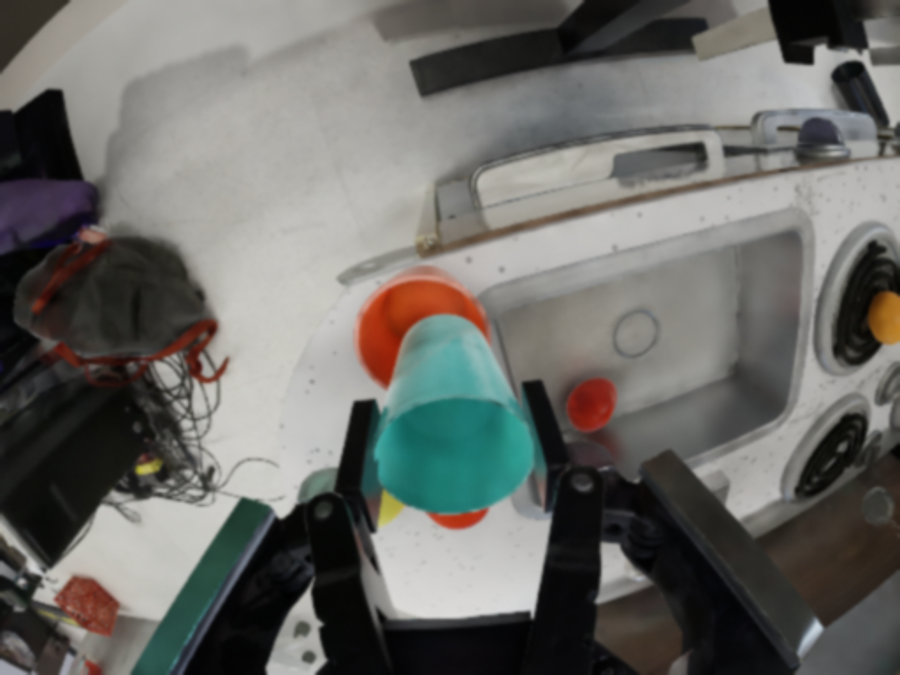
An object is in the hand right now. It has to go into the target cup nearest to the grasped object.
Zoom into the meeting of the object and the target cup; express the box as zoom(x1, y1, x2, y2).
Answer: zoom(300, 180, 570, 450)
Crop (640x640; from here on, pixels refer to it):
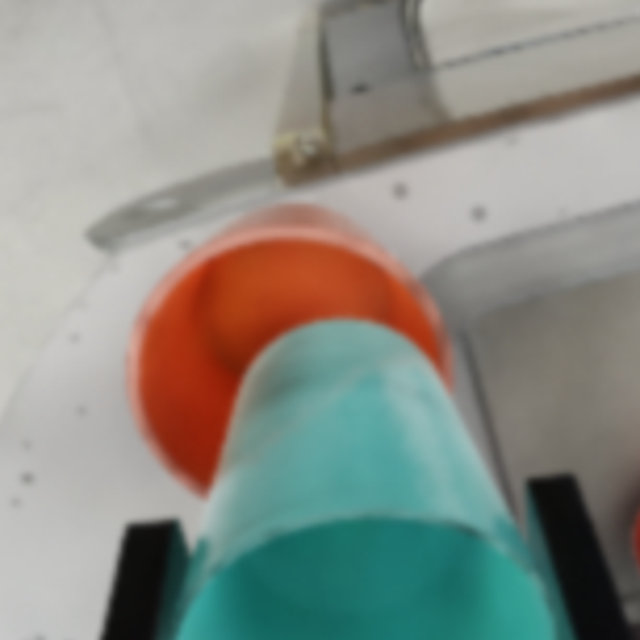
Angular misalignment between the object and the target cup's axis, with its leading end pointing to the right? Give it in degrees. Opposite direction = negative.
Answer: -1
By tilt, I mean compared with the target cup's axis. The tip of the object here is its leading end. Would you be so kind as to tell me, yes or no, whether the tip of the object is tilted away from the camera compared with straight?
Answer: No
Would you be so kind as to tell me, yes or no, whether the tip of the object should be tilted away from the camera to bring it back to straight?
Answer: Yes
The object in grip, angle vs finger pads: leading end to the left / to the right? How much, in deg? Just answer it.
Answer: 2° left
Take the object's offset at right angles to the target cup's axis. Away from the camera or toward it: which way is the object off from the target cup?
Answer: away
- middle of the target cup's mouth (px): [289, 385]
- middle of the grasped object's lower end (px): [340, 411]
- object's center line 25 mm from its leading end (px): [348, 488]
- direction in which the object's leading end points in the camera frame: [-0.06, -0.45, 0.89]
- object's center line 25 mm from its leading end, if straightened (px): [345, 483]
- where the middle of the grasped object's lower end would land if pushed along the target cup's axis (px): [340, 408]
